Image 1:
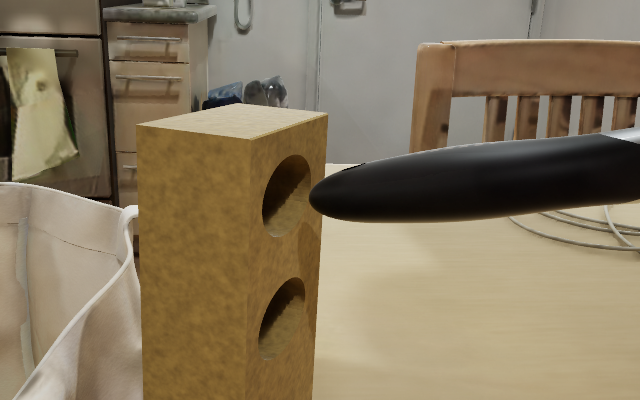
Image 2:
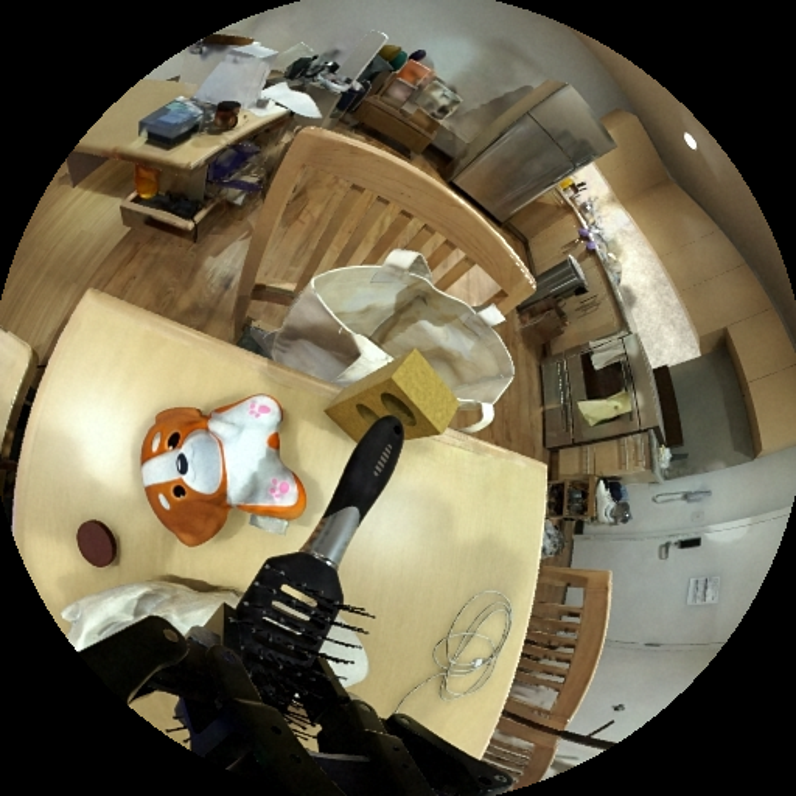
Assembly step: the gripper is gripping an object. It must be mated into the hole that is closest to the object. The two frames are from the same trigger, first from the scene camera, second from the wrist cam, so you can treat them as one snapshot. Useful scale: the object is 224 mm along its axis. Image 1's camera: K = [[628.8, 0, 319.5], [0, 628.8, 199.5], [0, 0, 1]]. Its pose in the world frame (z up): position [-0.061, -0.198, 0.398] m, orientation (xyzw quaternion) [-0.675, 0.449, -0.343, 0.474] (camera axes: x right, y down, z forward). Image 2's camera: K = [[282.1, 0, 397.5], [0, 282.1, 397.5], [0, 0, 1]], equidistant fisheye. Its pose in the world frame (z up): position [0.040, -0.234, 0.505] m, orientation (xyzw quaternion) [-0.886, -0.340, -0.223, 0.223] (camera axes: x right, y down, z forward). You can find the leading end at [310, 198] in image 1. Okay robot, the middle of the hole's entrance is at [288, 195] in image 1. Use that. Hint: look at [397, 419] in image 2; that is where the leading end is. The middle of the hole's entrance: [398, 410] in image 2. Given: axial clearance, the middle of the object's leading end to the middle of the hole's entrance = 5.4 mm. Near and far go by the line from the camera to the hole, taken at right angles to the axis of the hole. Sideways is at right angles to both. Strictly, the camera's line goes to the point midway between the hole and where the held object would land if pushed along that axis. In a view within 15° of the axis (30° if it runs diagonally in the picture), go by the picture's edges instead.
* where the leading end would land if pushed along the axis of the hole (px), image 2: [400, 413]
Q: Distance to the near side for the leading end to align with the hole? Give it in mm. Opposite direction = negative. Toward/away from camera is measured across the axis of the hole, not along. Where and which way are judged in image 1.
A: 4
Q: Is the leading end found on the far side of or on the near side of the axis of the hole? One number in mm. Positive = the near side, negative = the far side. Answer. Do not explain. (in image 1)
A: -4
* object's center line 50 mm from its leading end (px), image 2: [368, 473]
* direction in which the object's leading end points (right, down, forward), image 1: [-0.92, 0.09, 0.38]
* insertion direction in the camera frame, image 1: [-0.93, -0.15, 0.33]
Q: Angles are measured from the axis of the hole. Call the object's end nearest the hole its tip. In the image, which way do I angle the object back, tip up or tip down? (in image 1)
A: Tip up
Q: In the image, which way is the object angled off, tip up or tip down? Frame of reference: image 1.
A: Tip down
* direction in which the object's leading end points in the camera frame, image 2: [0.34, -0.60, 0.72]
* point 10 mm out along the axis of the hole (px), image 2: [391, 420]
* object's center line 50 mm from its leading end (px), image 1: [489, 179]
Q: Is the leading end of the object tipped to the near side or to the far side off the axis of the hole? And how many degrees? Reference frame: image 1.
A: far side, 4°
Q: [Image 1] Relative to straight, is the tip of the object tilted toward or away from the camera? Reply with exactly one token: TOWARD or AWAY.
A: AWAY
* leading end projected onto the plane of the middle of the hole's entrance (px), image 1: [293, 195]
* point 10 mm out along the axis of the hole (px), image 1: [321, 200]
